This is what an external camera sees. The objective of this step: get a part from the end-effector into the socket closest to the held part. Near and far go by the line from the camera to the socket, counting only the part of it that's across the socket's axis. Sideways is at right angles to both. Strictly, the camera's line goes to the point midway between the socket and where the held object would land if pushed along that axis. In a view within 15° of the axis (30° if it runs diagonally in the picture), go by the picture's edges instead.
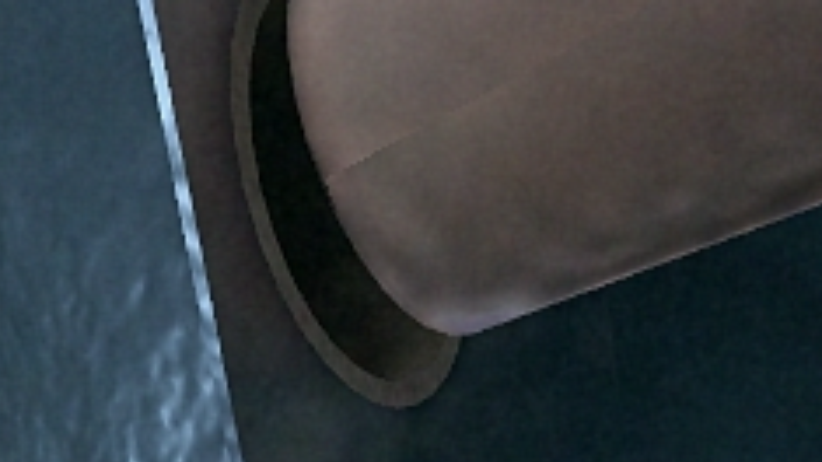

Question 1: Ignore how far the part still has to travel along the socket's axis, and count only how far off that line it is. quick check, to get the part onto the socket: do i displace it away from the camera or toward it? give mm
away from the camera, 1 mm
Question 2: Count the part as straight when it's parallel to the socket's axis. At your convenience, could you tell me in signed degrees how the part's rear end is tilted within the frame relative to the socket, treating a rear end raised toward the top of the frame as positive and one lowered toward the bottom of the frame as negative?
+5°
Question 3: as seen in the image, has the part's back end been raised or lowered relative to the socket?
it's been raised.
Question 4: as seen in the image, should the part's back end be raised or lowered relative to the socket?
it should be lowered.
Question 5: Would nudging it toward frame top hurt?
Yes
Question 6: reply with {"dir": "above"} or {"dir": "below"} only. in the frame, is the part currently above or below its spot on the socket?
{"dir": "above"}
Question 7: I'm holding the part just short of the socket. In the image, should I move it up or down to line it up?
down
